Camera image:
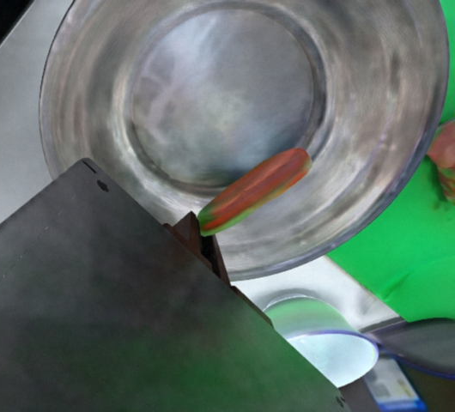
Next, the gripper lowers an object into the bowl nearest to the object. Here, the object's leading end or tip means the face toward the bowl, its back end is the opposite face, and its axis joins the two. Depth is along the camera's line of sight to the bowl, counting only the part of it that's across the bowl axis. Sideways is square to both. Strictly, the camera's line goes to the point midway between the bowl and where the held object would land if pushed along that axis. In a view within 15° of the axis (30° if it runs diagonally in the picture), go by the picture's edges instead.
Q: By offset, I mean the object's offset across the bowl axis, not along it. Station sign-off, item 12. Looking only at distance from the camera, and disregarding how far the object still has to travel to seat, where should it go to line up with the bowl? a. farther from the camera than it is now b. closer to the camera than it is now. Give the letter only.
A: b
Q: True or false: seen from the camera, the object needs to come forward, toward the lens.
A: True
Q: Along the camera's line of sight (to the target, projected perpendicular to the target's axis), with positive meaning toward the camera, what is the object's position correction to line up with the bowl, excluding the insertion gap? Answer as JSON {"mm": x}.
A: {"mm": 13}
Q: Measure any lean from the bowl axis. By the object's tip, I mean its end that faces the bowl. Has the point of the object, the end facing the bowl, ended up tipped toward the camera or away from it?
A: Toward the camera
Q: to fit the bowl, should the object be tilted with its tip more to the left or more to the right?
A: left
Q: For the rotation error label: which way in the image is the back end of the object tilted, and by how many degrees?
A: Left, 5°
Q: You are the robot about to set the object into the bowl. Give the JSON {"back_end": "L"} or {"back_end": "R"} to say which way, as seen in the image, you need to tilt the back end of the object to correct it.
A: {"back_end": "R"}
